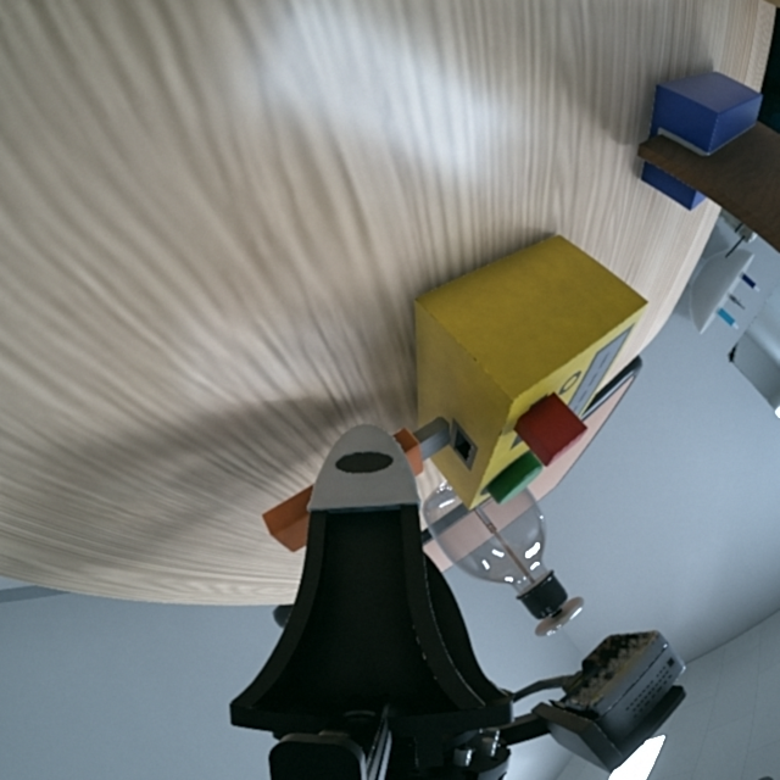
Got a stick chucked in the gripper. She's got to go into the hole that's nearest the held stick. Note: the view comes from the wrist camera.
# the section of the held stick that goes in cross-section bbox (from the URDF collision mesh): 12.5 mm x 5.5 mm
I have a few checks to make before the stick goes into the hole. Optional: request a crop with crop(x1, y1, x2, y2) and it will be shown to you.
crop(340, 320, 490, 470)
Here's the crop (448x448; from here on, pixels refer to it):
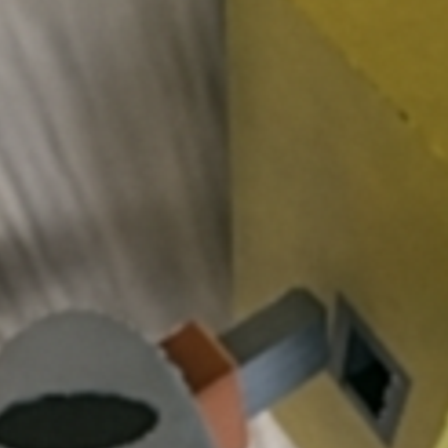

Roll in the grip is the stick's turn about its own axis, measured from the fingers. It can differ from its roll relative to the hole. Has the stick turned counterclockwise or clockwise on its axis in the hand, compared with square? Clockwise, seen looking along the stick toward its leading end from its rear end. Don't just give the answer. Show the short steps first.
Across its leading end, its midline runs from [306, 308] to [333, 337]
Square in the fingers, that would run from [306, 306] to [333, 339]
So it's rolled about 10° counterclockwise
Answer: Counterclockwise

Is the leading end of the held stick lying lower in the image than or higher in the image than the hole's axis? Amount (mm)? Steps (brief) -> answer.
Leading end at [319, 322], hole at [365, 375]
Gap along the axis ≈ 3.3 mm
Pushed straight in, it lands at [341, 309]
Its miss has a component of 68.9 px toward the top of the picture
Scale that way ≈ 7.91 px/mm
Offset = 68.9 / 7.91 = 8.7 mm
Answer: 8.7 mm higher

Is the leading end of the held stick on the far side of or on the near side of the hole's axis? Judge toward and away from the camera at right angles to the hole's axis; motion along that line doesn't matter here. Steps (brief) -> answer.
Leading end at [319, 322], hole at [365, 375]
Gap along the axis ≈ 3.3 mm
Pushed straight in, it lands at [341, 309]
Its miss has a component of 14.8 px to the near side
Scale that way ≈ 2.57 px/mm
Offset = 14.8 / 2.57 = 5.8 mm
Answer: Near side

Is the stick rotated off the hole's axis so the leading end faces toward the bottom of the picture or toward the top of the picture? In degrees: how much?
1 deg up

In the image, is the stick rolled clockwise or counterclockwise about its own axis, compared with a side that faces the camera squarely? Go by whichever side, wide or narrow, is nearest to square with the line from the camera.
Counterclockwise

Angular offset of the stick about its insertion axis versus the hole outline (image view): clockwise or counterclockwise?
counterclockwise

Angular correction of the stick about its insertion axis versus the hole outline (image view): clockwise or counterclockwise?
clockwise
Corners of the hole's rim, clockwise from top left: [352, 327], [390, 373], [377, 419], [343, 376]
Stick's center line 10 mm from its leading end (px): [254, 366]
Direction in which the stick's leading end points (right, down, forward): [0.83, -0.49, 0.26]
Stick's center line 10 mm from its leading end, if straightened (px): [252, 364]
